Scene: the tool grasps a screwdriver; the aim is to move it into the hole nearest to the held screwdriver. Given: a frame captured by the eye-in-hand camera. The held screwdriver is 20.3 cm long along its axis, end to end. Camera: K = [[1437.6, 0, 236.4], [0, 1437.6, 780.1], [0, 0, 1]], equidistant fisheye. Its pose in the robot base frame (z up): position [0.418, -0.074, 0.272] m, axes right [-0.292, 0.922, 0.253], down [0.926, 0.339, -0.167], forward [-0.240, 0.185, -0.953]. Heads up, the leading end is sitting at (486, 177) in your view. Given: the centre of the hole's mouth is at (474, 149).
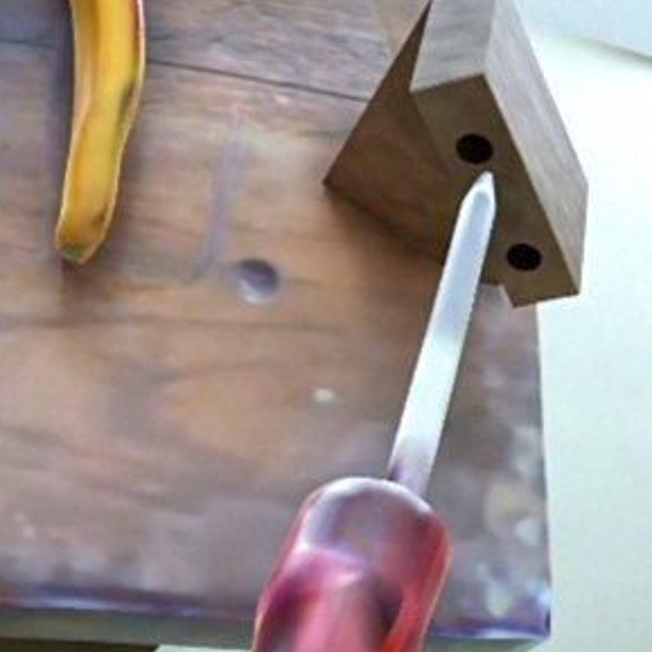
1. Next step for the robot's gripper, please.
Swing the screwdriver's tail end 3° right and 7° to the far side, pivoting on its leading end. Move the screwdriver 3 mm left and 2 mm to the near side. Then push it straight in.
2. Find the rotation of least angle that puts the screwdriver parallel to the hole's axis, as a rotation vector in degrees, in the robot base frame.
[-1, 6, 5]
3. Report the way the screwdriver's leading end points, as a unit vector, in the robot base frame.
[-0.93, 0.10, -0.36]
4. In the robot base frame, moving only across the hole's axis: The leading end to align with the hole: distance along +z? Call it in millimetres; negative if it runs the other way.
1
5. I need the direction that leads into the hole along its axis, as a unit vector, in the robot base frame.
[-0.96, 0.00, -0.27]
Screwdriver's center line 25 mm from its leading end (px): (466, 245)
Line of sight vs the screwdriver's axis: 28°
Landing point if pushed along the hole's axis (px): (489, 162)
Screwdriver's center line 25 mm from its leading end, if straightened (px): (472, 262)
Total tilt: 8°
